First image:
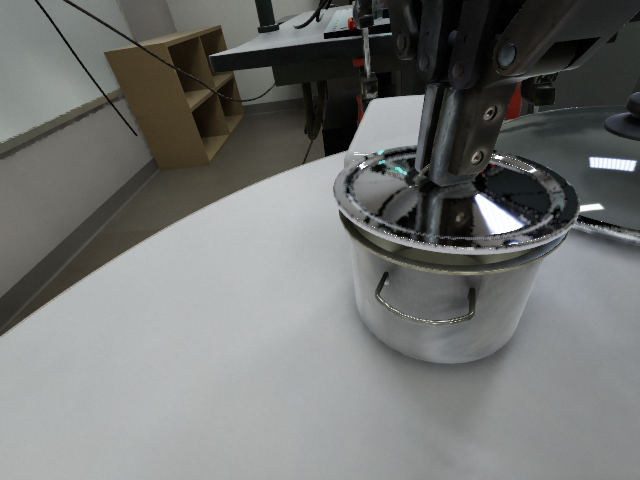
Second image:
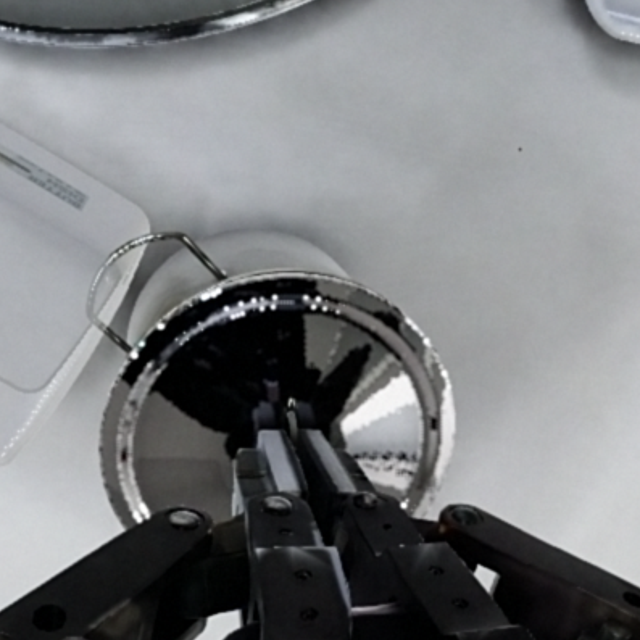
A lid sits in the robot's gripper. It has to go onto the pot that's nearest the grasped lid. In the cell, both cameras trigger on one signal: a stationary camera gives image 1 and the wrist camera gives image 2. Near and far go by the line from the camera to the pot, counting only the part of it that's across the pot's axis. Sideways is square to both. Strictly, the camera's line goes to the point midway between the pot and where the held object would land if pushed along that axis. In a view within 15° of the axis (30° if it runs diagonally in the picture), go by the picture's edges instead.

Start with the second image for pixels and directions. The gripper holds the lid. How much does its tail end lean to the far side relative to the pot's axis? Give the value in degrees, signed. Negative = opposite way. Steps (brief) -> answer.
If it were straight, the lid would be seen about 35° from end-on
It's seen about 30° from end-on
Its tail end leans 35 - 30 = 5° to the near side, so its leading end points to the far side
=> -5
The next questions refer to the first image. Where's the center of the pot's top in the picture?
(443, 198)
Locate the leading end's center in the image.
(443, 187)
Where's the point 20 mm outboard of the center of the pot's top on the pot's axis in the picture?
(447, 158)
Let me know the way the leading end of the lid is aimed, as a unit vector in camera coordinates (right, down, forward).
[0.08, 0.81, 0.58]
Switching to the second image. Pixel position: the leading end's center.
(282, 452)
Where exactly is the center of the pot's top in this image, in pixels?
(279, 439)
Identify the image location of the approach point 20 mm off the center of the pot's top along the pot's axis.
(292, 480)
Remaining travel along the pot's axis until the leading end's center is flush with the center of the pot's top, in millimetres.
5.8 mm
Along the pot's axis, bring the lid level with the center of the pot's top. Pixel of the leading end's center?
(278, 441)
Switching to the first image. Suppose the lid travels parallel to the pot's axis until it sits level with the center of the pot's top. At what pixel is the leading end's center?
(441, 198)
